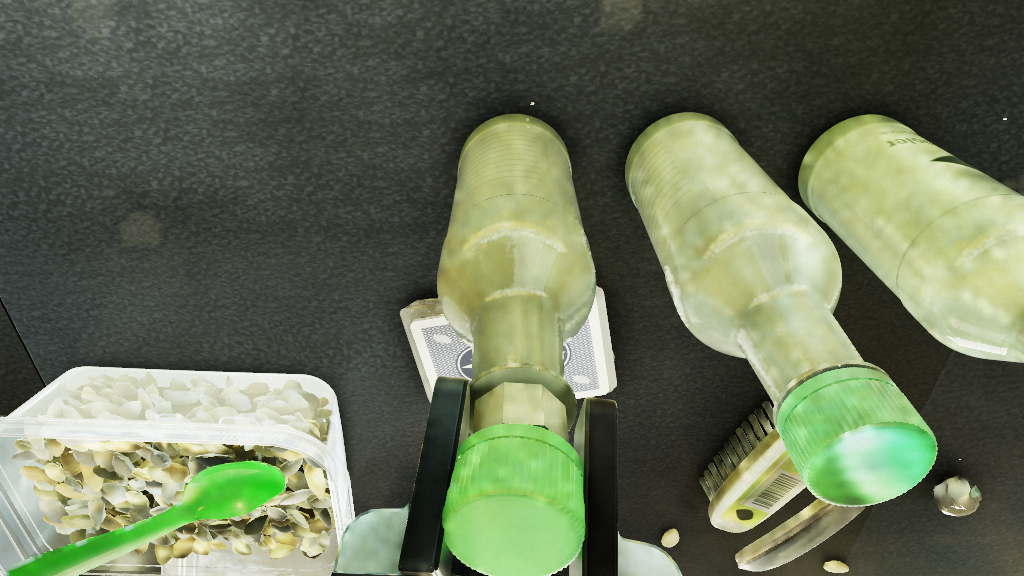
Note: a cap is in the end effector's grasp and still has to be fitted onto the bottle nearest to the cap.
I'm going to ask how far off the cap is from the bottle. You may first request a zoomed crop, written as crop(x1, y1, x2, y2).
crop(420, 356, 640, 576)
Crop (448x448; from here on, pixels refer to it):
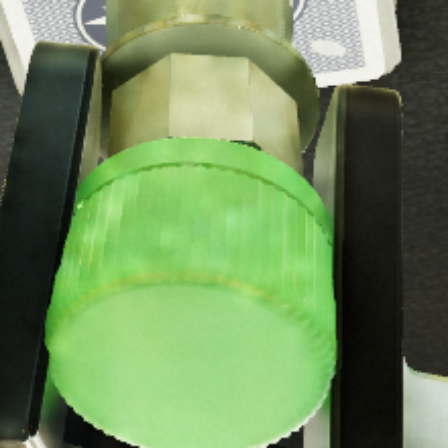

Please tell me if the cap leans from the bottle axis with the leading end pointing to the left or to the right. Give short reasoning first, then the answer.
Leading end at (199, 235)
10 mm back along its center line: (192, 318)
If it were straight, that would be at (200, 321)
The difference has a component of 8.8 px to the left
At about 10.93 px/mm, that's 8.8 / 10.93 = 0.8 mm
Its back end leans asin(0.8 / 10) = 5° that way, so its leading end points to the right
Final answer: Right

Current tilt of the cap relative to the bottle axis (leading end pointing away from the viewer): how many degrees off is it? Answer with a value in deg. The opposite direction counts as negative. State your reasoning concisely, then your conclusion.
If it were straight, the cap would be seen about 49° from end-on
It's seen about 47° from end-on
Its back end leans 49 - 47 = 2° toward the viewer, so its leading end points away from the viewer
Final answer: 2

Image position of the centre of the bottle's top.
(201, 209)

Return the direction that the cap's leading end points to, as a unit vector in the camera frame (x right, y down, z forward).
[0.08, -0.51, 0.86]

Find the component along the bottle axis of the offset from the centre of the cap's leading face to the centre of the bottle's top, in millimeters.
3.3

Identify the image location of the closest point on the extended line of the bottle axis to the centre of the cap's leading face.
(201, 236)

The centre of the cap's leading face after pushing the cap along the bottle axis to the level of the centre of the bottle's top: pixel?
(199, 209)
